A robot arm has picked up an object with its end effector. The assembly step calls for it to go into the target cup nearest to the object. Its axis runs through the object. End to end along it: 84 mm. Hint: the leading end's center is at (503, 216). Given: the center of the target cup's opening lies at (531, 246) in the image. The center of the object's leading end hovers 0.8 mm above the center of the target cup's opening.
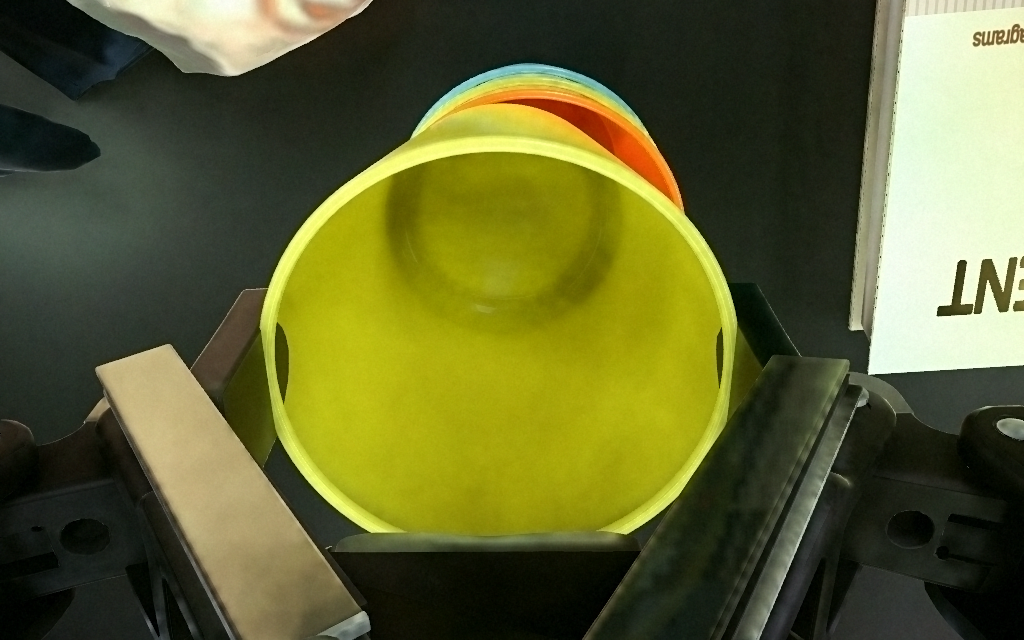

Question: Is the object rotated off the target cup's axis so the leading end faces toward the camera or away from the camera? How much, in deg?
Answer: 1° toward

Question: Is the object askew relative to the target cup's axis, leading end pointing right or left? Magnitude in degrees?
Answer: 0°

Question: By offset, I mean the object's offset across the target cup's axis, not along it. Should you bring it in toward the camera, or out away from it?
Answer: Out away from it

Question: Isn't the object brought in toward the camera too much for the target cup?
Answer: Yes

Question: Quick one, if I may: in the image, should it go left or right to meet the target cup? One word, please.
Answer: right

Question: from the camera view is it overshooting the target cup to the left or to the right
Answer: to the left

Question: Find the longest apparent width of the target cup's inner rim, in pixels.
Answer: 293

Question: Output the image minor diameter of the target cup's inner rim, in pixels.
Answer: 277

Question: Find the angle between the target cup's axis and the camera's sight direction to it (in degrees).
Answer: 19

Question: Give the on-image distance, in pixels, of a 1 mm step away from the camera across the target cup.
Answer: 3.8

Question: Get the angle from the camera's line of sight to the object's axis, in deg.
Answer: 18

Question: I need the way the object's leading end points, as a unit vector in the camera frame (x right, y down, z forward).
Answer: [0.00, -0.41, 0.91]

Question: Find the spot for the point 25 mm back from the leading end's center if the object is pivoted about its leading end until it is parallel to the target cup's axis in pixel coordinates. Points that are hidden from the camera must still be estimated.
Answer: (501, 250)

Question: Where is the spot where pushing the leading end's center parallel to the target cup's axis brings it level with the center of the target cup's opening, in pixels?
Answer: (503, 215)

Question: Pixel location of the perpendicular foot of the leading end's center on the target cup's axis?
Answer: (531, 247)
